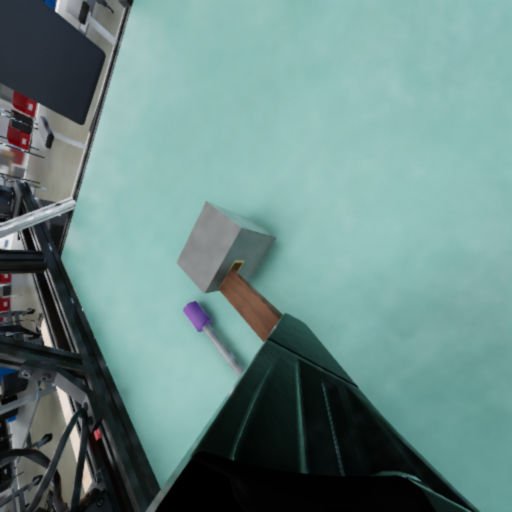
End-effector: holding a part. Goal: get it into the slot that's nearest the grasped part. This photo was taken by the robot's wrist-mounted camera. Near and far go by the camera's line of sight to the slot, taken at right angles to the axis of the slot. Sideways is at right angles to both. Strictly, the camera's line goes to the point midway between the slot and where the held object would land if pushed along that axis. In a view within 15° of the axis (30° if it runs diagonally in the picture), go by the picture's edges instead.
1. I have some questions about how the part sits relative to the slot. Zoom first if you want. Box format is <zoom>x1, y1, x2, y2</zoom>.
<zoom>170, 230, 300, 360</zoom>
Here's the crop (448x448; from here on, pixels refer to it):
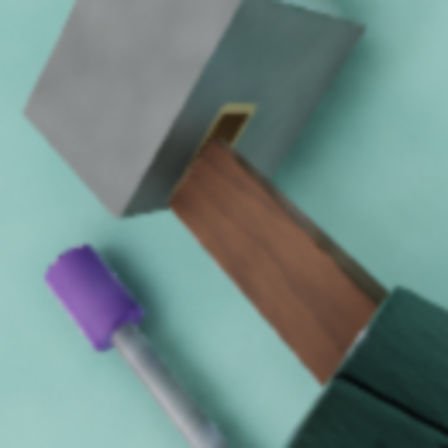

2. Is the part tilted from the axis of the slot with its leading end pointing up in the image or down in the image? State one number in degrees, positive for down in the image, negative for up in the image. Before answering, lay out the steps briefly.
Leading end at [193, 170]
30 mm back along its center line: [324, 305]
If it were straight, that would be at [327, 302]
The difference has a component of 3.7 px down in the image
At about 7.23 px/mm, that's 3.7 / 7.23 = 0.5 mm
Its tail end leans asin(0.5 / 30) = 1° that way, so its leading end points up in the image
So: -1

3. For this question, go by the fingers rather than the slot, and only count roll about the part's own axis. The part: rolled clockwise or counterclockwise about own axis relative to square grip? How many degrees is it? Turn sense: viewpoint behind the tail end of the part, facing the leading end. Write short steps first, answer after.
Across its leading end, its midline runs from [171, 204] to [217, 136]
Square in the fingers, that would run from [176, 203] to [212, 136]
So it's rolled about 10° clockwise
So: Clockwise, 10°

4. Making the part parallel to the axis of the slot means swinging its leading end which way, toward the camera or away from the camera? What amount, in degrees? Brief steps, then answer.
If it were straight, the part would be seen about 63° from end-on
It's seen about 62° from end-on
Its tail end leans 63 - 62 = 1° toward the camera, so its leading end points away from the camera
So: Toward, 1°

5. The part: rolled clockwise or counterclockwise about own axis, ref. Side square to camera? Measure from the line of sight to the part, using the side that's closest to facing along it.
Counterclockwise

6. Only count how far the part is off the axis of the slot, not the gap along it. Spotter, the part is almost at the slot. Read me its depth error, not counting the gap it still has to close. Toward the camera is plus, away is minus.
+3.7 mm

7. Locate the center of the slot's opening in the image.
[214, 150]

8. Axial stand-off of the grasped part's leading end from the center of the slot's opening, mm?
1.8 mm

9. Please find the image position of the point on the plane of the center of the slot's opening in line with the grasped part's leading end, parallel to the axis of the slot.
[187, 164]

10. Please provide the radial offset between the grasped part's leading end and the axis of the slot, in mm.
6.0 mm
